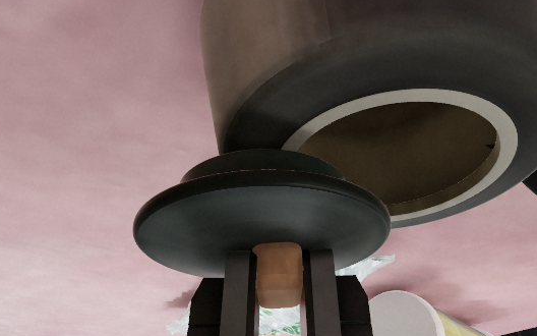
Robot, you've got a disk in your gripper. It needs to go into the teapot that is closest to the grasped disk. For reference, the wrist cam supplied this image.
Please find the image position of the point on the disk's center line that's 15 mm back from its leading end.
(264,250)
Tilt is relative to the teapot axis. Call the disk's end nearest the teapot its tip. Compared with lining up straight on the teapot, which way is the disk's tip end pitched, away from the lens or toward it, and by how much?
Toward the lens, 2°
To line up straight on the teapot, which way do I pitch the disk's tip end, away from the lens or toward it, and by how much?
Away from the lens, 2°
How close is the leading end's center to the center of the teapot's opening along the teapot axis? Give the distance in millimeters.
2.3 mm
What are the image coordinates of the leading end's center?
(263,194)
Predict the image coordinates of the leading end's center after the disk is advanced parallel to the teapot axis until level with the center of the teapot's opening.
(263,186)
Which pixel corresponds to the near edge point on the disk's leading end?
(247,148)
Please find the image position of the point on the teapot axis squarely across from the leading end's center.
(392,178)
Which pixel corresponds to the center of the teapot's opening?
(391,170)
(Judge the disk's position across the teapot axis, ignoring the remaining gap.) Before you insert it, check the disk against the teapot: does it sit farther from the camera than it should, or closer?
Farther
